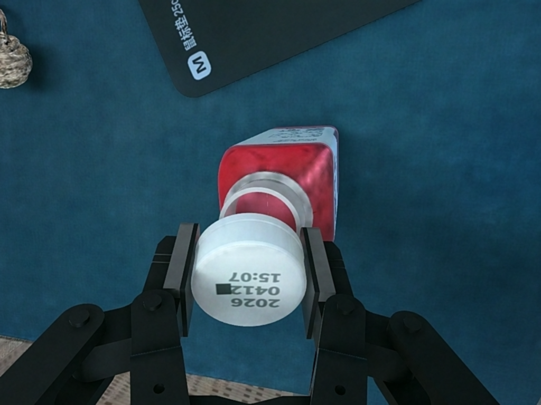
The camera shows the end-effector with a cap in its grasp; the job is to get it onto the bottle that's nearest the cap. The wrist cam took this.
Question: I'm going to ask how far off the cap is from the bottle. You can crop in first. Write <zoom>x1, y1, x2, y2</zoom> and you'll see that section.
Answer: <zoom>150, 130, 370, 350</zoom>
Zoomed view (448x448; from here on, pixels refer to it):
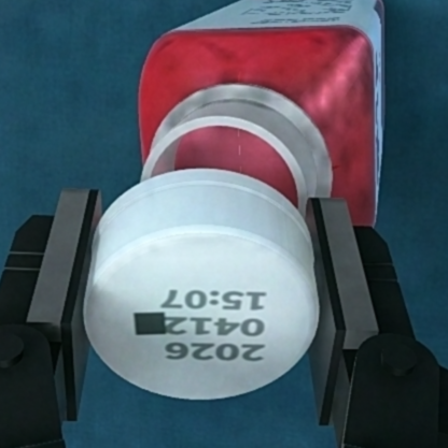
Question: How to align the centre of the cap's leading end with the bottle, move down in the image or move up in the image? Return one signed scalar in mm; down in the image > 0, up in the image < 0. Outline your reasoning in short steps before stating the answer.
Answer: Leading end at [202, 257], bottle at [222, 199]
Gap along the axis ≈ 13.0 mm
Pushed straight on, it lands at [217, 232]
Its miss has a component of 33.1 px down in the image
Scale that way ≈ 4.79 px/mm
Offset = 33.1 / 4.79 = 6.9 mm
So: -6.9
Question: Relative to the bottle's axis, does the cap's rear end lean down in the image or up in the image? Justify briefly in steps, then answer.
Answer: Leading end at [202, 257]
10 mm back along its center line: [202, 295]
If it were straight, that would be at [189, 279]
The difference has a component of 16.9 px down in the image
At about 5.35 px/mm, that's 16.9 / 5.35 = 3.2 mm
Its rear end leans asin(3.2 / 10) = 19° that way, so its leading end points up in the image
So: Down
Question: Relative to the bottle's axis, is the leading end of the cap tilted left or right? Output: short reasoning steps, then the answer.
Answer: Leading end at [202, 257]
10 mm back along its center line: [202, 295]
If it were straight, that would be at [189, 279]
The difference has a component of 11.7 px right
At about 5.66 px/mm, that's 11.7 / 5.66 = 2.1 mm
Its rear end leans asin(2.1 / 10) = 12° that way, so its leading end points left
So: Left
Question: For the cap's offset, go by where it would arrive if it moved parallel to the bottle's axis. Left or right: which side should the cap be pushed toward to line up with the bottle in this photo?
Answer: right
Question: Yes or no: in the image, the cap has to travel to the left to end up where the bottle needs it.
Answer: No
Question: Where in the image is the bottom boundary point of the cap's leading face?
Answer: [204, 335]
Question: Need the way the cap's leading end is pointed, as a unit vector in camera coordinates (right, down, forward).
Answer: [-0.04, -0.55, 0.84]
